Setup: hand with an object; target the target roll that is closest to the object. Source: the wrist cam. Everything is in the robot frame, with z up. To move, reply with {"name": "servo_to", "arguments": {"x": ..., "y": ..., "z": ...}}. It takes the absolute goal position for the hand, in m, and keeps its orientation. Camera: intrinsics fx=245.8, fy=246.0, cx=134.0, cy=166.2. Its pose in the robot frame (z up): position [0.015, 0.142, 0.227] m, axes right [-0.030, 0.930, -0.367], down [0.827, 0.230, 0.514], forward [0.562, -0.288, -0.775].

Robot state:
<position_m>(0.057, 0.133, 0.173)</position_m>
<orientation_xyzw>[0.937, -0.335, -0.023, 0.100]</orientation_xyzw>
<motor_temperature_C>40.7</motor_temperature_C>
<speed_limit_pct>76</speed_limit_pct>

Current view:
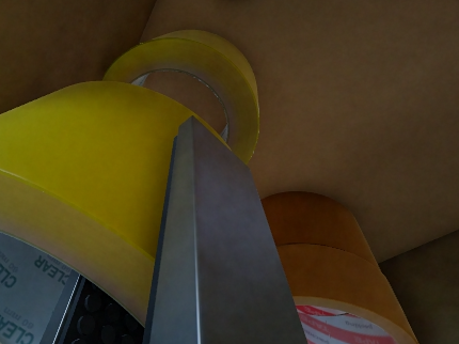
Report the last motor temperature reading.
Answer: 40.7 C
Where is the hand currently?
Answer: (0.057, 0.133, 0.173)
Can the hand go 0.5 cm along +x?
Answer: {"name": "servo_to", "arguments": {"x": 0.062, "y": 0.133, "z": 0.173}}
